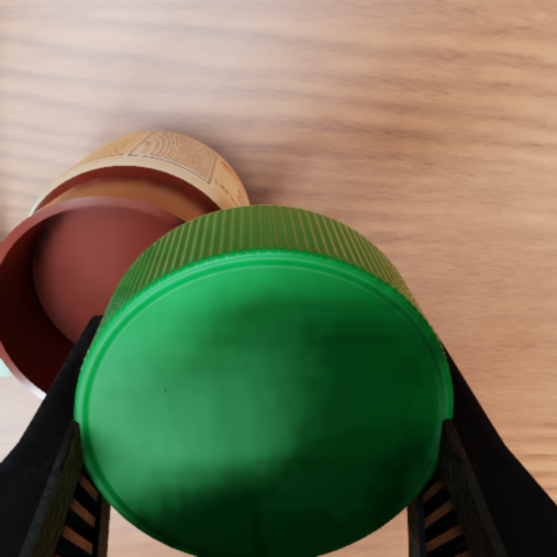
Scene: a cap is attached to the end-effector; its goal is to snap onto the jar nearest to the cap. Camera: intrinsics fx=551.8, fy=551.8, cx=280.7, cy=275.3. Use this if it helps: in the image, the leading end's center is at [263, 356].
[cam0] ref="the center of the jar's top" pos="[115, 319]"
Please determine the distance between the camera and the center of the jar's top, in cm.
13.4 cm
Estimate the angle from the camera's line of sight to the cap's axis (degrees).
31°
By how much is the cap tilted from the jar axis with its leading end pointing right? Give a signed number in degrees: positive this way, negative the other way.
0
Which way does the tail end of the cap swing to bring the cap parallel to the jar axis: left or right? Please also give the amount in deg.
0°
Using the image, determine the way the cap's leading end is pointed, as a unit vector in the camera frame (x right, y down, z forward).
[-0.06, -0.38, 0.92]
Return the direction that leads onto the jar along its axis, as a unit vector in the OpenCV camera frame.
[-0.06, -0.38, 0.92]
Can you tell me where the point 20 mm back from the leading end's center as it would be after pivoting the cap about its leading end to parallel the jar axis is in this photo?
[266, 413]
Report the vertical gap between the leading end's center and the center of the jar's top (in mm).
13.1 mm
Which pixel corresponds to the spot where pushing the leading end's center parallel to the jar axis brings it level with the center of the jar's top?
[261, 328]
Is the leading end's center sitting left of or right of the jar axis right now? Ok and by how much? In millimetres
Right, 33.6 mm
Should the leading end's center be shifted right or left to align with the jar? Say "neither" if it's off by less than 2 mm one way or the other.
Left
